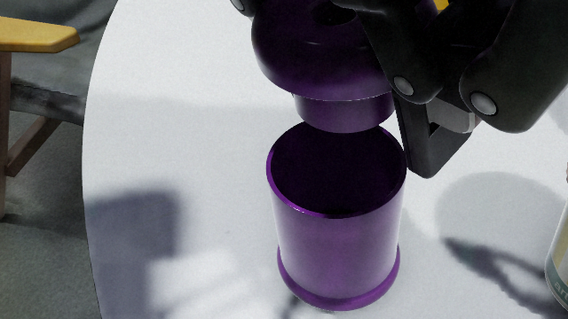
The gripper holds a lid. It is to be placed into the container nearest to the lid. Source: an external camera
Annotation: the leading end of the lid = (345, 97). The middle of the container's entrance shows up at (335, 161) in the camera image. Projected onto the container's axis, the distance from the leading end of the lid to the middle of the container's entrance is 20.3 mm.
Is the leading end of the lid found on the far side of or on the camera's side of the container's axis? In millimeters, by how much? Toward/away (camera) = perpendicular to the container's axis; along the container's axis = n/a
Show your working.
Leading end at (345, 97), container at (335, 161)
Gap along the axis ≈ 20.3 mm
Pushed straight in, it lands at (346, 147)
Its miss has a component of 13.9 px away from the camera
Scale that way ≈ 2.36 px/mm
Offset = 13.9 / 2.36 = 5.9 mm
So: far side, 5.9 mm
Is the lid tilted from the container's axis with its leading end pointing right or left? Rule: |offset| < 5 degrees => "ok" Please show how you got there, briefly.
Leading end at (345, 97)
20 mm back along its center line: (343, 36)
If it were straight, that would be at (345, 36)
The difference has a component of 2.2 px left
At about 3.99 px/mm, that's 2.2 / 3.99 = 0.6 mm
Its top leans asin(0.6 / 20) = 2° that way, so its leading end points right
So: ok
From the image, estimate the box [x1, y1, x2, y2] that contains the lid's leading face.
[294, 66, 398, 133]
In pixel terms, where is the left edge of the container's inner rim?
(270, 162)
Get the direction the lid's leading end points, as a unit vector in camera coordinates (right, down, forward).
[0.12, 0.68, 0.72]
